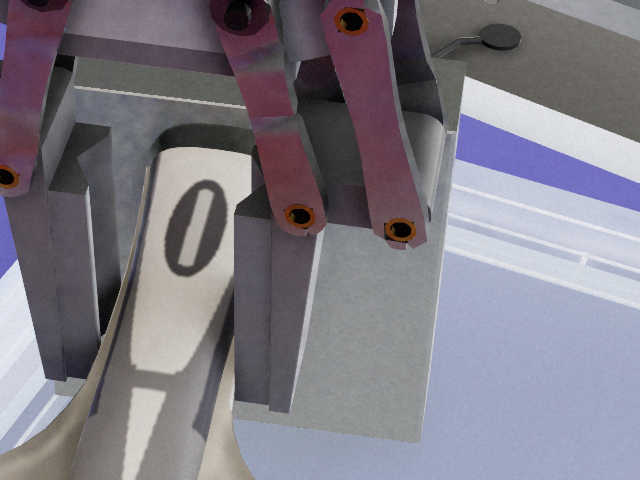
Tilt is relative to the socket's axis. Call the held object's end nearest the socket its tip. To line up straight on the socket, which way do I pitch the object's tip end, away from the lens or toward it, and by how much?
Away from the lens, 7°
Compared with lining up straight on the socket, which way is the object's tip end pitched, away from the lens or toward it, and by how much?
Toward the lens, 7°
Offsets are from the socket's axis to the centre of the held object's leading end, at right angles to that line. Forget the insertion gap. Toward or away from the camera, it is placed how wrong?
Too far away from the camera
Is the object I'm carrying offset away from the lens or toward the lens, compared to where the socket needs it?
It's offset away from the lens.
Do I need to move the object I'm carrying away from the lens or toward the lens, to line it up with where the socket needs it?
I need to move it toward the lens.
